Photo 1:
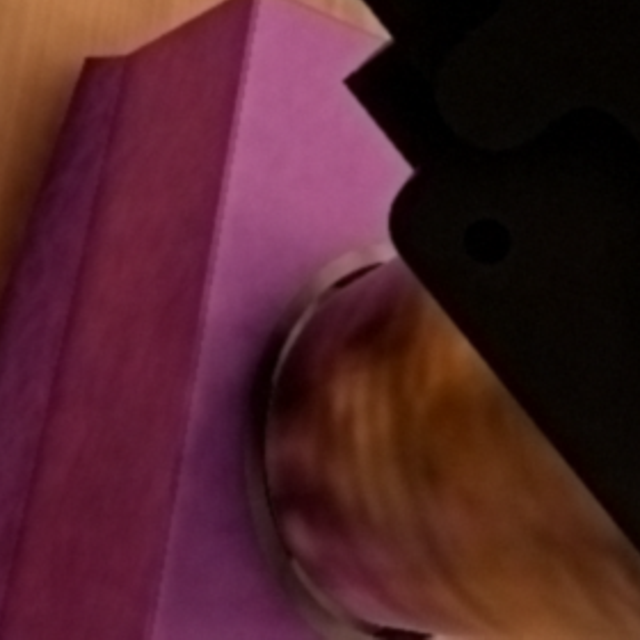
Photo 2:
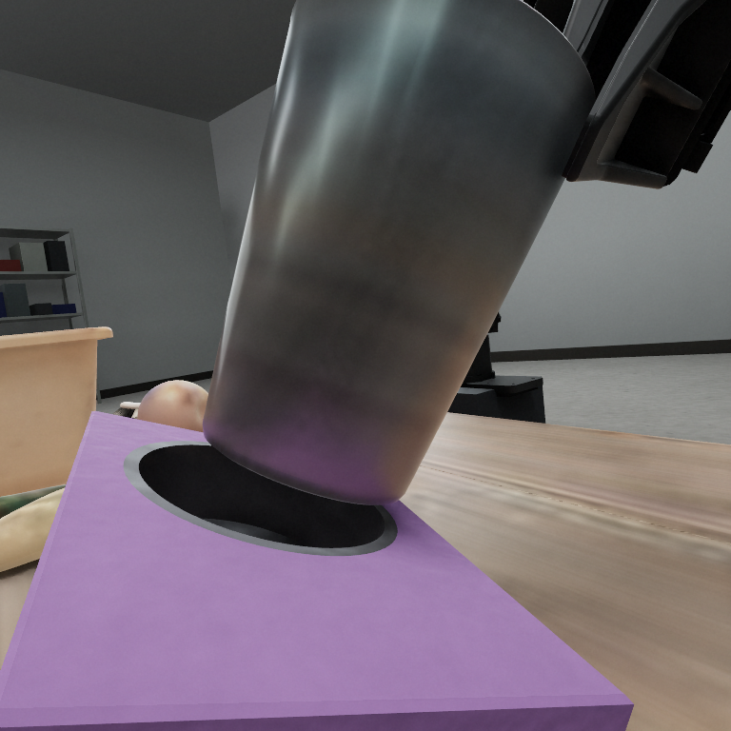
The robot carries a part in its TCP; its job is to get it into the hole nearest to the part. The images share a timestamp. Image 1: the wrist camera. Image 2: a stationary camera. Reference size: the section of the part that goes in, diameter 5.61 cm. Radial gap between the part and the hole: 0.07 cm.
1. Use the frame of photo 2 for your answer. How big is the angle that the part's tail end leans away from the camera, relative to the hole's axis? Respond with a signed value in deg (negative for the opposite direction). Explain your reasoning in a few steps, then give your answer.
If it were straight, the part would be seen about 76° from end-on
It's seen about 78° from end-on
Its tail end leans 78 - 76 = 2° away from the camera, so its leading end points toward the camera
Final answer: +2
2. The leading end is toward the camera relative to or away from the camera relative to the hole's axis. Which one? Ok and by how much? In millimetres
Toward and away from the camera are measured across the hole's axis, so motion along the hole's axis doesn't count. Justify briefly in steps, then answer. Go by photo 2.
Photo 2: leading end at [302, 465], hole at [268, 488]
Photo 1: leading end at [402, 441], hole at [413, 439]
Let g be the gap along the axis, d the offset away from photo 2's camera, and s the offset to the right in photo 2
s ≈ 6.2 mm
In photo 2 it looks 7.4 mm out along the axis: 0.95 g + 0.3 d - 0.01 s = 7.4
In photo 1 it looks -0.1 mm across the axis (down is positive): 0.8 d - 0.6 s = -0.1
Solving: g = 6.4 mm, d = 4.5 mm
Final answer: away, 4.5 mm
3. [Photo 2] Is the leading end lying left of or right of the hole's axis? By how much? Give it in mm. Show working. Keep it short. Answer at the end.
Leading end at [302, 465], hole at [268, 488]
Gap along the axis ≈ 6.3 mm
Pushed straight in, it lands at [294, 489]
Its miss has a component of 26.1 px right
Scale that way ≈ 4.19 px/mm
Offset = 26.1 / 4.19 = 6.2 mm
Final answer: right, 6.2 mm
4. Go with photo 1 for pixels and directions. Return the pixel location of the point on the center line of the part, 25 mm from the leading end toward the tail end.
[507, 418]
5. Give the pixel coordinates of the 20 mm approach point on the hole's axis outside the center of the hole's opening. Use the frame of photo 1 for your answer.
[499, 421]
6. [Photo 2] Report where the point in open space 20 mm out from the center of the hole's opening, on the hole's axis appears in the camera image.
[293, 407]
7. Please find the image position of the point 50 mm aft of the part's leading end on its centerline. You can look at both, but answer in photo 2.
[371, 272]
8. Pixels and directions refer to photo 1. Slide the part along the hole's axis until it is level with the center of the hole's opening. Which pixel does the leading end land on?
[376, 447]
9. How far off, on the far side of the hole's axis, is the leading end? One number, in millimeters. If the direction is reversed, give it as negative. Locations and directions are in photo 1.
-7.7
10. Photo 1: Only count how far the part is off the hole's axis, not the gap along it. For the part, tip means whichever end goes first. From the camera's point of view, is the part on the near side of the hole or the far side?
The near side.
